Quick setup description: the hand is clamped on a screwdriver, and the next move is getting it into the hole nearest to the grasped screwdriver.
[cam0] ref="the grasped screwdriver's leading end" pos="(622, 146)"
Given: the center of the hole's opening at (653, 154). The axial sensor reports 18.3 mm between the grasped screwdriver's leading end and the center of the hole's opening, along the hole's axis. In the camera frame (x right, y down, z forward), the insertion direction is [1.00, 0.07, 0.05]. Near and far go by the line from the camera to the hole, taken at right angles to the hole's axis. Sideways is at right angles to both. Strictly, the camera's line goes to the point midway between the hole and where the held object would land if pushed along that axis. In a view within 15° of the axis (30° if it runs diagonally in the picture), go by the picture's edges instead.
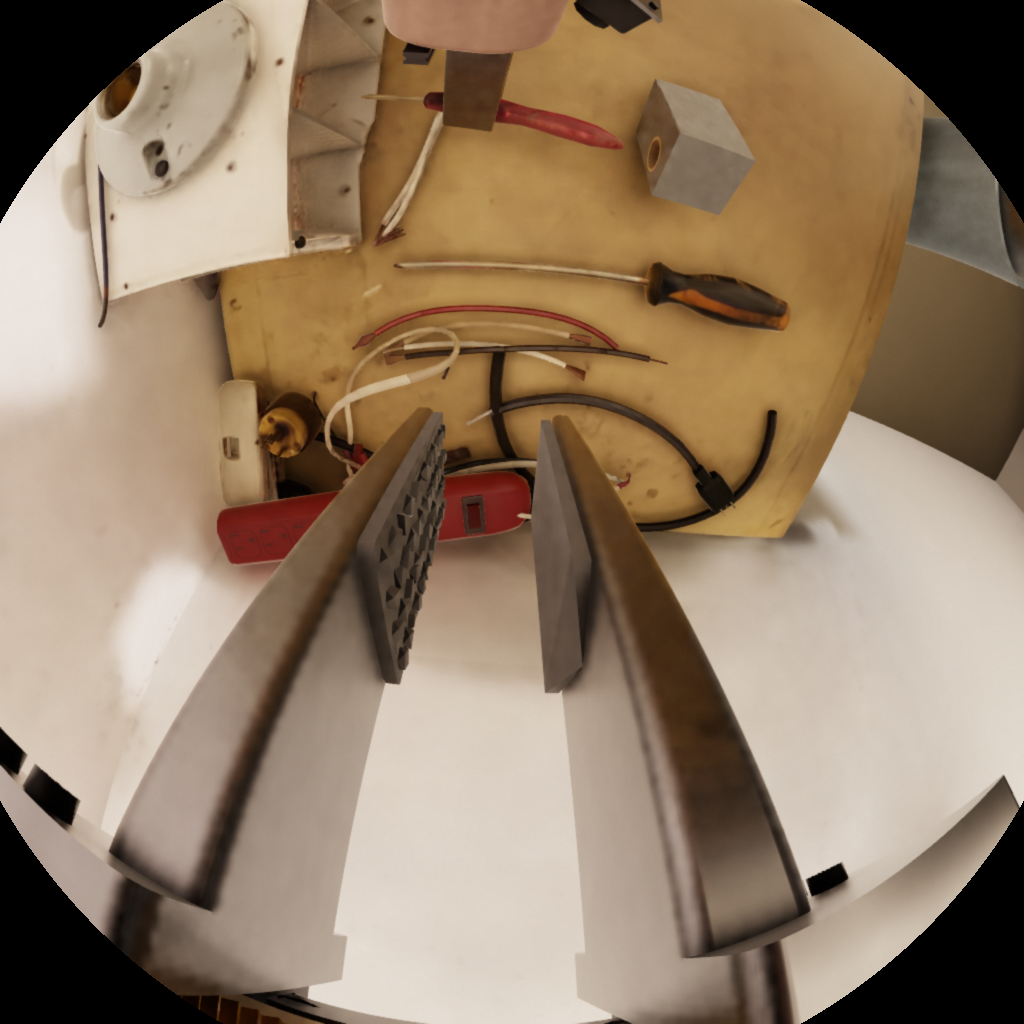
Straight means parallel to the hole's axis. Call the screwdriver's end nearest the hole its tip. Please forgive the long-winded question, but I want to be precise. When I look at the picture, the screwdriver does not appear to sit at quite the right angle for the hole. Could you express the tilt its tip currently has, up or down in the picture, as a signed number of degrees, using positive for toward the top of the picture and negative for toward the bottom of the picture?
-10°
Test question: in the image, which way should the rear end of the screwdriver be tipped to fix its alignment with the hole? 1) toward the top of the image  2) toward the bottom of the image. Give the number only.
2
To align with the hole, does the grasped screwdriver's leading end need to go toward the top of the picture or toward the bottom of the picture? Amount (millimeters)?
Down, 0.1 mm
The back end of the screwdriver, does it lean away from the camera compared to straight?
No
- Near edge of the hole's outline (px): (658, 155)
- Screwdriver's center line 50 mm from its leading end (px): (534, 118)
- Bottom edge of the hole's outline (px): (650, 168)
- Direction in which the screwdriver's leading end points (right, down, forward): [0.97, 0.11, 0.22]
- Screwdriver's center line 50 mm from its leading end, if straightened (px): (531, 132)
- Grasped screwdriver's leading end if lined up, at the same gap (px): (622, 146)
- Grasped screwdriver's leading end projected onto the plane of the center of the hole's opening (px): (653, 153)
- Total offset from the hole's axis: 0.2 mm
